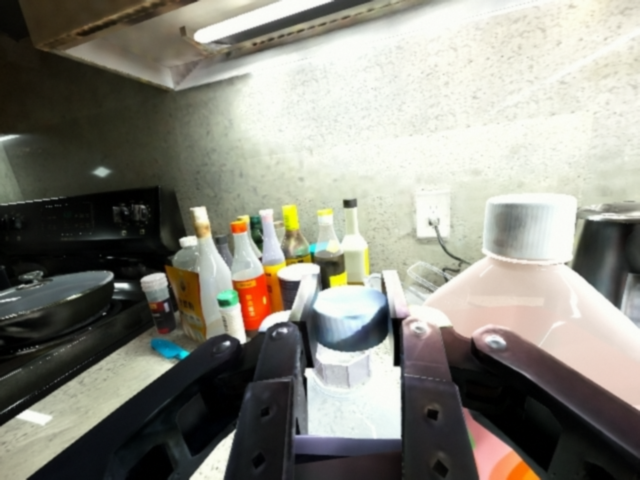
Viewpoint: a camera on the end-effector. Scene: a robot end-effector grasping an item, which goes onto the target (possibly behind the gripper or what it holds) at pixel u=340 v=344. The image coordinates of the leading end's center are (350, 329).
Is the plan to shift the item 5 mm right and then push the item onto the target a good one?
Not yet. That move goes the wrong way. Swing the item's top 3 degrees toward the camera, pivoting on its leading end. Shift the item 5 mm left. Then guide it straight on.
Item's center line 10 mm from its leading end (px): (348, 307)
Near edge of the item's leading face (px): (353, 352)
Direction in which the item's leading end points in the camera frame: [0.09, 0.98, 0.19]
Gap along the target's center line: 7 mm
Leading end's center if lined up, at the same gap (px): (339, 330)
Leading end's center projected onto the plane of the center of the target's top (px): (351, 343)
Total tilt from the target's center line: 3 degrees
